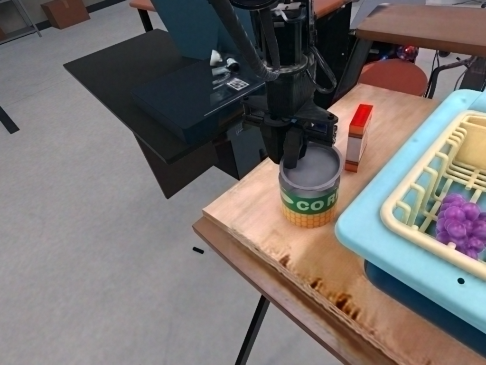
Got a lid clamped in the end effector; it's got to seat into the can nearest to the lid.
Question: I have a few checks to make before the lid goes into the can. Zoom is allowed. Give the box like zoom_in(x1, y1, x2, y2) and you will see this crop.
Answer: zoom_in(240, 110, 370, 240)
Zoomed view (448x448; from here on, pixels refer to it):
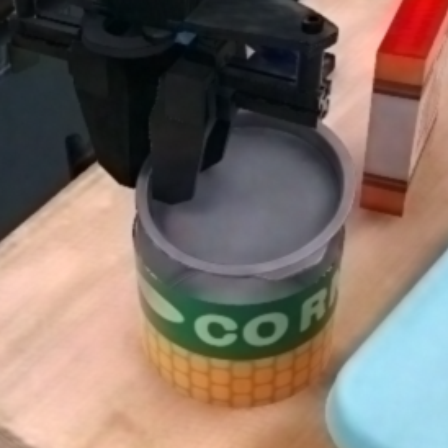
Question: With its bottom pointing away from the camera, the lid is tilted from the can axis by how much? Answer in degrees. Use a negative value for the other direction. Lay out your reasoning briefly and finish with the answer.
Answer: If it were straight, the lid would be seen about 47° from end-on
It's seen about 37° from end-on
Its back end leans 47 - 37 = 10° nearer to the camera, so its bottom points further from the camera
Answer: +10
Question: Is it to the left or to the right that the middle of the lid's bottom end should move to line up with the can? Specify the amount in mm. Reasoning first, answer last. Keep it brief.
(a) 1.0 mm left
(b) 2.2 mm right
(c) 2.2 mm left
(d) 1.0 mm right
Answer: Bottom at (243, 201), can at (236, 231)
Gap along the axis ≈ 11.9 mm
Pushed straight in, it lands at (243, 228)
Its miss has a component of 7.0 px to the right
Scale that way ≈ 3.24 px/mm
Offset = 7.0 / 3.24 = 2.2 mm
Answer: c
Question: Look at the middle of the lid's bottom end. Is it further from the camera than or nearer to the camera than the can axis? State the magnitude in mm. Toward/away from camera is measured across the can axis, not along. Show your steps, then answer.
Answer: Bottom at (243, 201), can at (236, 231)
Gap along the axis ≈ 11.9 mm
Pushed straight in, it lands at (243, 228)
Its miss has a component of 2.9 px further from the camera
Scale that way ≈ 2.2 px/mm
Offset = 2.9 / 2.2 = 1.3 mm
Answer: further, 1.3 mm
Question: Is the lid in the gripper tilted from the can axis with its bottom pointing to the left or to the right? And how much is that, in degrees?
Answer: right, 4°
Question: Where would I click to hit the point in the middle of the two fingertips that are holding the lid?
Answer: (159, 173)
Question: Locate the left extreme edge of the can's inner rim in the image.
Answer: (136, 231)
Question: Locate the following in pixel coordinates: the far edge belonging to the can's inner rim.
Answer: (237, 166)
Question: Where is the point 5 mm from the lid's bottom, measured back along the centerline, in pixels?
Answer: (242, 191)
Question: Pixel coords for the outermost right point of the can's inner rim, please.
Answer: (340, 232)
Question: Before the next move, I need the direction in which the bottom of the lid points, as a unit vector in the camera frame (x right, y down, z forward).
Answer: [0.24, 0.56, 0.79]
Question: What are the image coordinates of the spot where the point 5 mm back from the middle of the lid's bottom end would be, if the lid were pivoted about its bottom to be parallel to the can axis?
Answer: (243, 189)
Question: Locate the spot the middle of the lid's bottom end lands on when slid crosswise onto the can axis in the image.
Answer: (236, 204)
